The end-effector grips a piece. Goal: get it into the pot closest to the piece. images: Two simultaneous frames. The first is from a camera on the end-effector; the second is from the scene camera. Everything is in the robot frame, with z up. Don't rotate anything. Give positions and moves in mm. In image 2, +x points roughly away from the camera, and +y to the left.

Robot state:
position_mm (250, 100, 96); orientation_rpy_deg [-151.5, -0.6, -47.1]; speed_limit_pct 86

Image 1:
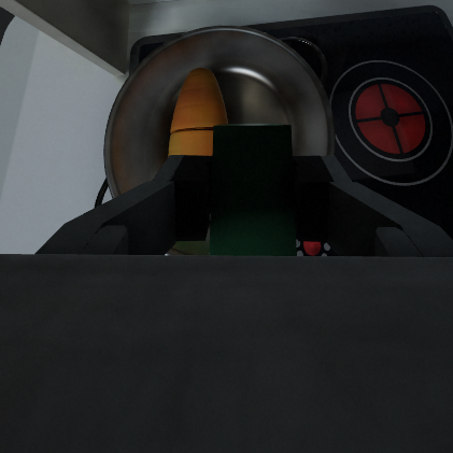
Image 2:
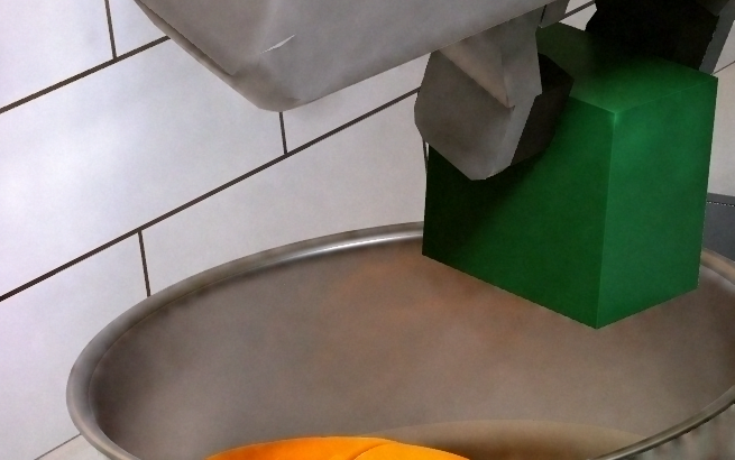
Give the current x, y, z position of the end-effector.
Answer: (250, 100, 96)
